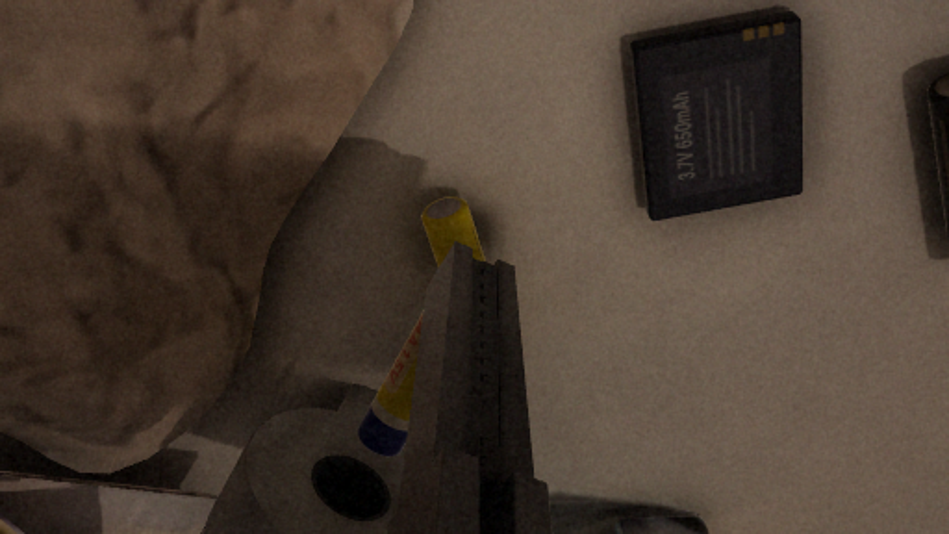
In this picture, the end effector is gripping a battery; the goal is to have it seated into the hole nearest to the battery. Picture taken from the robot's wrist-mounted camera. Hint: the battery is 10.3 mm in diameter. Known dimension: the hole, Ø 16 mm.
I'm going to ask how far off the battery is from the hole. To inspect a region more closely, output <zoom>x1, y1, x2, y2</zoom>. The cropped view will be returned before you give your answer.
<zoom>200, 284, 450, 534</zoom>
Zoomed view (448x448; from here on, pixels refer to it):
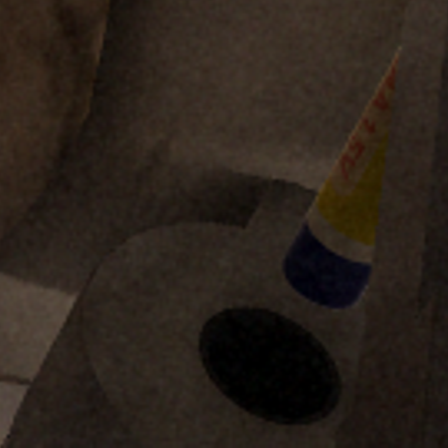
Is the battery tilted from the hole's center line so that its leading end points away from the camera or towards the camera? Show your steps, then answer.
If it were straight, the battery would be seen about 53° from end-on
It's seen about 58° from end-on
Its tail end leans 58 - 53 = 5° away from the camera, so its leading end points towards the camera
=> towards
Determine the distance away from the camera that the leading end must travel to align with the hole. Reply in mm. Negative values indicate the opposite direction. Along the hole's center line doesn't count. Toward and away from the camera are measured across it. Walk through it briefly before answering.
Leading end at (313, 291), hole at (270, 364)
Gap along the axis ≈ 10.9 mm
Pushed straight in, it lands at (275, 354)
Its miss has a component of 10.8 px away from the camera
Scale that way ≈ 5.51 px/mm
Offset = 10.8 / 5.51 = 2.0 mm
=> -2.0
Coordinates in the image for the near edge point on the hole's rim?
(246, 403)
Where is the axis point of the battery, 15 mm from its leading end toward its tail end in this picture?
(370, 192)
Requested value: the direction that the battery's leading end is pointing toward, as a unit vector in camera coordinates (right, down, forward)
[-0.46, 0.81, 0.36]
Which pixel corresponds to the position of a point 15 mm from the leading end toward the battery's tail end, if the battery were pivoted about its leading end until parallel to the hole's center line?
(370, 199)
